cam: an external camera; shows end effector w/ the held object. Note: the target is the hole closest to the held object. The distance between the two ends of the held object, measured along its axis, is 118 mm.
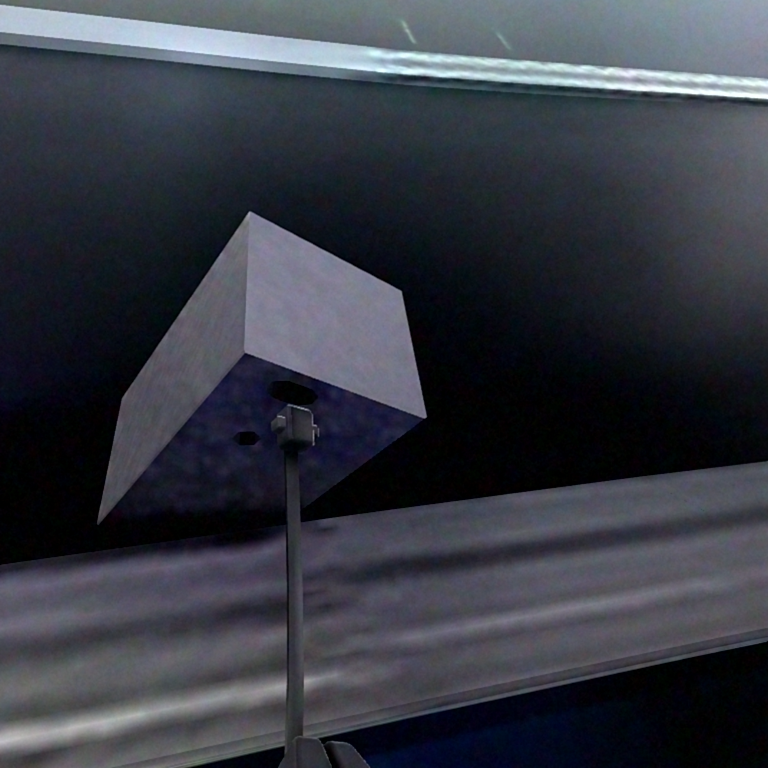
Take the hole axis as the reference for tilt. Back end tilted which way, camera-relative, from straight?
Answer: Away from the camera.
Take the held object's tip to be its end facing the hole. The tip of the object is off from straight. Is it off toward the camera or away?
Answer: toward
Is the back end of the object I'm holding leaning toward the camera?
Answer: No.
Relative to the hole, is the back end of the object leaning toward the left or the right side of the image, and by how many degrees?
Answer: Toward the left side, 2 degrees
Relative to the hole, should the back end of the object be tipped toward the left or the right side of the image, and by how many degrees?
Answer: Toward the right side, 2 degrees
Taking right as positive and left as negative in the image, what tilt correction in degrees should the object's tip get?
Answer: -2°
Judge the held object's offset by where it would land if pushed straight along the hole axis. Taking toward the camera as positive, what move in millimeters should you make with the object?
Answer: -1.4 mm
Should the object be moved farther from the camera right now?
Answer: Yes
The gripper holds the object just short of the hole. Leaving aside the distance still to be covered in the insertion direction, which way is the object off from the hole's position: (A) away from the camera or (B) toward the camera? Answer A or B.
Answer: B
